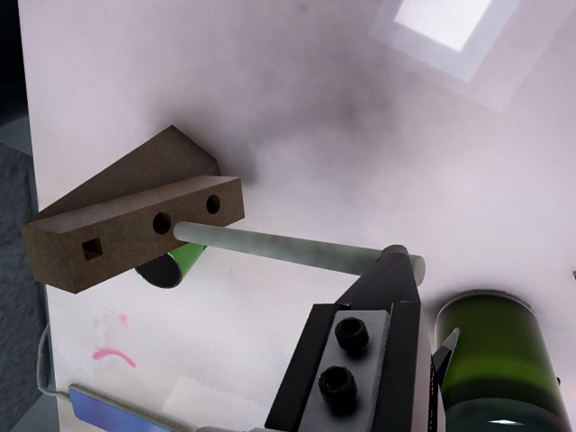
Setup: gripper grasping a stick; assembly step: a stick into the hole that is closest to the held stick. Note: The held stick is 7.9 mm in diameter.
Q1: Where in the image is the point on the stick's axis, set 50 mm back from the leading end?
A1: (265, 245)
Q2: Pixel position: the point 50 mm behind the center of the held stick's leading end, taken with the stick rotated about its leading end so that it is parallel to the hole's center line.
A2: (278, 245)
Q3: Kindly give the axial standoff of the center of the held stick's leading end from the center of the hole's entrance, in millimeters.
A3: 7.4 mm
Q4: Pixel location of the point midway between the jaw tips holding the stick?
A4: (399, 255)
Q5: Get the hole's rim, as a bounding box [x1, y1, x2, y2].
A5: [152, 211, 171, 234]
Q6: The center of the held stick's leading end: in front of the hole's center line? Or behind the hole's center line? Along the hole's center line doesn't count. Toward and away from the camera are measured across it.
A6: behind
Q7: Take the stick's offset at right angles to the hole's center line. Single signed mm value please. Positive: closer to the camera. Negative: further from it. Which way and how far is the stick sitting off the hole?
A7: -4.0
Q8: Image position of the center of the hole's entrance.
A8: (162, 223)
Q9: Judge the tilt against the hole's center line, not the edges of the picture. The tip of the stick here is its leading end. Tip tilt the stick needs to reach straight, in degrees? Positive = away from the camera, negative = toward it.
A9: -8°
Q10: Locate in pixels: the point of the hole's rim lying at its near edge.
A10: (152, 221)
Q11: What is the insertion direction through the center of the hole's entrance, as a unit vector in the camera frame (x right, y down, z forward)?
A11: [-0.84, -0.09, 0.53]
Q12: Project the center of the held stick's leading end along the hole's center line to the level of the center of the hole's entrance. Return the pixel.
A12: (168, 228)
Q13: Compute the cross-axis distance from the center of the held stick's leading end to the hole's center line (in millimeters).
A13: 4.5 mm
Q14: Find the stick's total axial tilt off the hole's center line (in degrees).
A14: 9°
